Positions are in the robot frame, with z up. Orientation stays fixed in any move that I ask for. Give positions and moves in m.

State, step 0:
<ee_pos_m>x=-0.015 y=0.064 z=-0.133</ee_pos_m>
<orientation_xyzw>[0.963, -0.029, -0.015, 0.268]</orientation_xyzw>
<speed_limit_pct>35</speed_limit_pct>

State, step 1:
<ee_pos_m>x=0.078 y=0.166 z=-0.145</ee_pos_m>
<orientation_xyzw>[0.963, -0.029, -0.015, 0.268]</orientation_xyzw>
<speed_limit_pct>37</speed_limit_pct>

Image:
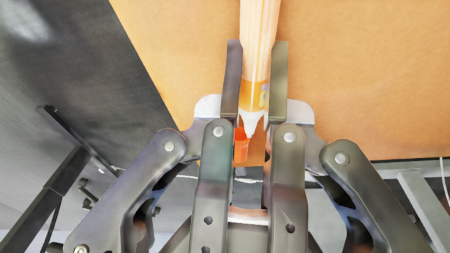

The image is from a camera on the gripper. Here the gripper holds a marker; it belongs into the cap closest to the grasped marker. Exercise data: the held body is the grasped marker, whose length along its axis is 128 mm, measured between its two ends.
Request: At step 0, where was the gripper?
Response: x=-0.015 y=0.064 z=-0.133
